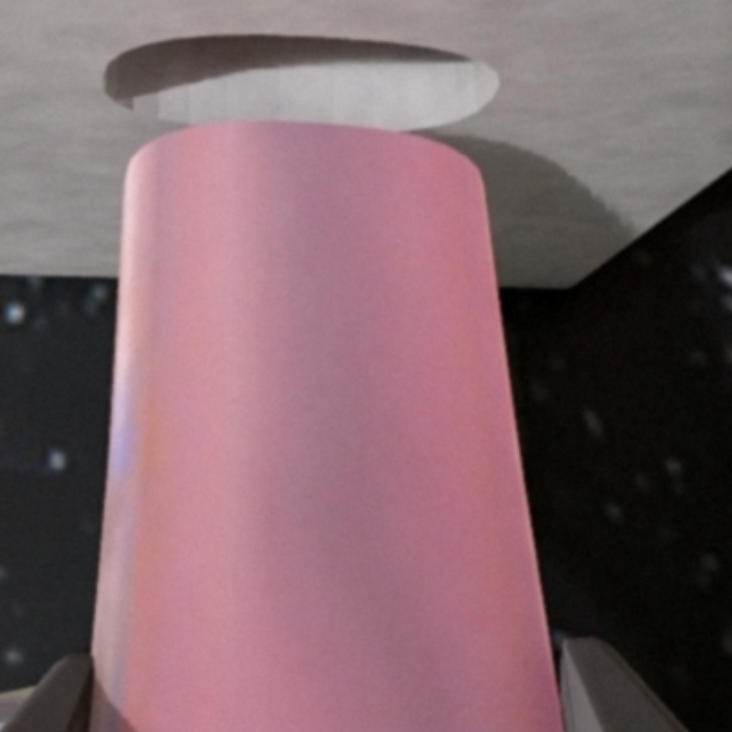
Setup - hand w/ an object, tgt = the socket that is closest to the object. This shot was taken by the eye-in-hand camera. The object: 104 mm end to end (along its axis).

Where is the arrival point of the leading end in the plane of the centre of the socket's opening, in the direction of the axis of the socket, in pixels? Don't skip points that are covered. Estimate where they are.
x=302, y=90

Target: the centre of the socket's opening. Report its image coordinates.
x=300, y=88

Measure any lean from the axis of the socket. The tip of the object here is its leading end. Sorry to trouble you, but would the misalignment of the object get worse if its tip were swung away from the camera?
Yes

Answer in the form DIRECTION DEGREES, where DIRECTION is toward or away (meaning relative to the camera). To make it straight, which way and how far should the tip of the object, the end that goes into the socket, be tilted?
toward 17

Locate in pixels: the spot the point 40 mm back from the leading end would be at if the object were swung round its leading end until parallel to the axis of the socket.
x=308, y=681

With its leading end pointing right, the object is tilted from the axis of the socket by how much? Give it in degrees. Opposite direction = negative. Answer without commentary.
-1

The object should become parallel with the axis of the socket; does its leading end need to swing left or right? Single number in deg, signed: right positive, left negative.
+1

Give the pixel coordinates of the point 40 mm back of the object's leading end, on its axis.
x=320, y=657

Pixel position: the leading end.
x=303, y=192

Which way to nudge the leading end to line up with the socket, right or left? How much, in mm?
0 mm

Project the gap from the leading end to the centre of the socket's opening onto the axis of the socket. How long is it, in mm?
10 mm

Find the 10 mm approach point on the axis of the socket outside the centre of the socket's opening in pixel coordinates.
x=301, y=187
